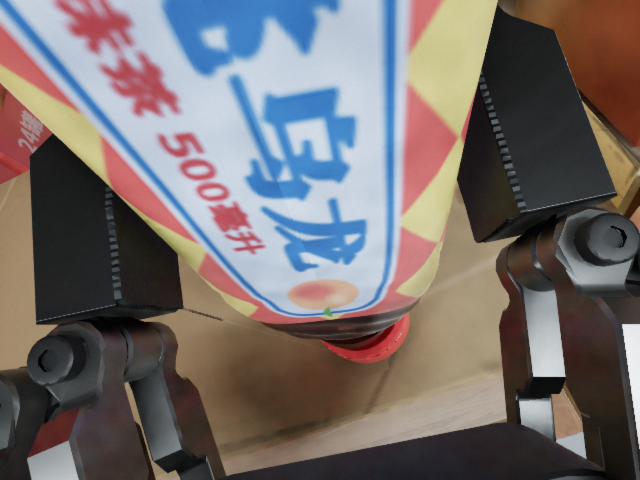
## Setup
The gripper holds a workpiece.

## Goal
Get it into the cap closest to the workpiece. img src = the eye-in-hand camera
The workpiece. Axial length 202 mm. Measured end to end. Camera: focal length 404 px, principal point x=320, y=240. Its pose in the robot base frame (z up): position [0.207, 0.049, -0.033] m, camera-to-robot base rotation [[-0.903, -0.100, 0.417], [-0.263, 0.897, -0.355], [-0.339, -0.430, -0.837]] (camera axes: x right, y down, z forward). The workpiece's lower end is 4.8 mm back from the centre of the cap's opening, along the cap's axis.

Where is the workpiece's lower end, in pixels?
x=349, y=307
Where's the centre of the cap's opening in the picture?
x=357, y=309
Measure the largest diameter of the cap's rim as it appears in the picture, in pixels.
83 px
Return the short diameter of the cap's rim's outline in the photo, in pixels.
77 px
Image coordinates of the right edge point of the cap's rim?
x=398, y=304
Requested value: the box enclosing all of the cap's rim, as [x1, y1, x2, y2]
[318, 270, 398, 350]
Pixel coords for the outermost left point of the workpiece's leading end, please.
x=308, y=309
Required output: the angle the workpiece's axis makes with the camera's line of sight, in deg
21°
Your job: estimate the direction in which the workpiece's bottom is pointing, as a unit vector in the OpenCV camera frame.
[0.16, 0.50, 0.85]
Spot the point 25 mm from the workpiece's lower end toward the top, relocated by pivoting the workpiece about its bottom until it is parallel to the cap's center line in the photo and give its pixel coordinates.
x=329, y=287
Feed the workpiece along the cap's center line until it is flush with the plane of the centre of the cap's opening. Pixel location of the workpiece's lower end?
x=352, y=310
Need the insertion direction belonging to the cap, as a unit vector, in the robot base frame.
[0.00, 0.00, -1.00]
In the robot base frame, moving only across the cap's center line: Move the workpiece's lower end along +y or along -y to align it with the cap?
-y
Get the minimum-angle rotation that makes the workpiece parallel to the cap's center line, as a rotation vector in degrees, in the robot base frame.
[-6, 9, 0]
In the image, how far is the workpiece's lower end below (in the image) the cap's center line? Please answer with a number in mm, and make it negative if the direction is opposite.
+0.5
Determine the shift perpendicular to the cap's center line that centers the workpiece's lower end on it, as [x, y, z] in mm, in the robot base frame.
[-1.9, -1.1, 0.0]
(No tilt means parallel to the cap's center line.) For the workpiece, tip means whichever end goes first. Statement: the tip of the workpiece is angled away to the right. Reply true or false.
false
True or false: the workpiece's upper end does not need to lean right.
true
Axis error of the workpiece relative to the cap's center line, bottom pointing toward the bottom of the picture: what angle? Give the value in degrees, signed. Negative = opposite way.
+3
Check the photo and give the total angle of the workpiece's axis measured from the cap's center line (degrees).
11°
